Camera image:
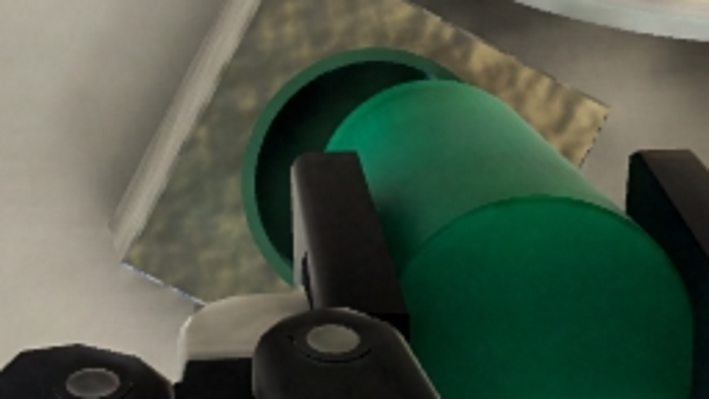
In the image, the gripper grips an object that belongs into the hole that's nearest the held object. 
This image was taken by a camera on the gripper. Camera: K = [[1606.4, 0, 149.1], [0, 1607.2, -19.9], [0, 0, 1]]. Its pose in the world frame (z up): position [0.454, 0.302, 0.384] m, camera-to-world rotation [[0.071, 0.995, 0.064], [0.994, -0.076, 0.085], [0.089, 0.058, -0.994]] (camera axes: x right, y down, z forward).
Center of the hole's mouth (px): (374, 181)
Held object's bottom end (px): (431, 192)
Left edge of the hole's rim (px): (254, 183)
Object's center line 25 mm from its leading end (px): (468, 248)
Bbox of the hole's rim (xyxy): [254, 61, 491, 300]
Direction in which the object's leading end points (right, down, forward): [0.01, -0.12, 0.99]
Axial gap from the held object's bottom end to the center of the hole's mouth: 5 mm
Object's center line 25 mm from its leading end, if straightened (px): (490, 234)
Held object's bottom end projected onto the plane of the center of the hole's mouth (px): (420, 184)
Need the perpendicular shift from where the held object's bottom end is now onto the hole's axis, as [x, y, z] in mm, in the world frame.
[-1.0, -6.1, 0.0]
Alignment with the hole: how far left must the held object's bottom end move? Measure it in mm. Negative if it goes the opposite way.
6
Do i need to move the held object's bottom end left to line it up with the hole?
Yes
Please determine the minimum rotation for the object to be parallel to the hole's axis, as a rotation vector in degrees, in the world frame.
[-6, -3, 0]
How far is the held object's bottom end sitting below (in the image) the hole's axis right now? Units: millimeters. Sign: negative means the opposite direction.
1
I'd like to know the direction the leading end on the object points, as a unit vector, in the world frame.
[-0.05, 0.10, -0.99]
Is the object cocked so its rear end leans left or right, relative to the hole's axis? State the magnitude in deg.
6° left
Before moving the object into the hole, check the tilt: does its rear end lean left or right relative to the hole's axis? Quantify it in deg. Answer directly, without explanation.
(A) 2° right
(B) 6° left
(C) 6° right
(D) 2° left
B
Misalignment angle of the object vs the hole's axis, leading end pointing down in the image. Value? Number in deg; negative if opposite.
-3
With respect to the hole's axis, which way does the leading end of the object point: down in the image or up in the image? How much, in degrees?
3° up
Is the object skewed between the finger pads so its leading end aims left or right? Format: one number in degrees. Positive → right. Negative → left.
0
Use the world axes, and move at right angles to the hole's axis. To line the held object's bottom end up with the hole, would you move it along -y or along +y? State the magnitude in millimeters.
6 mm -y
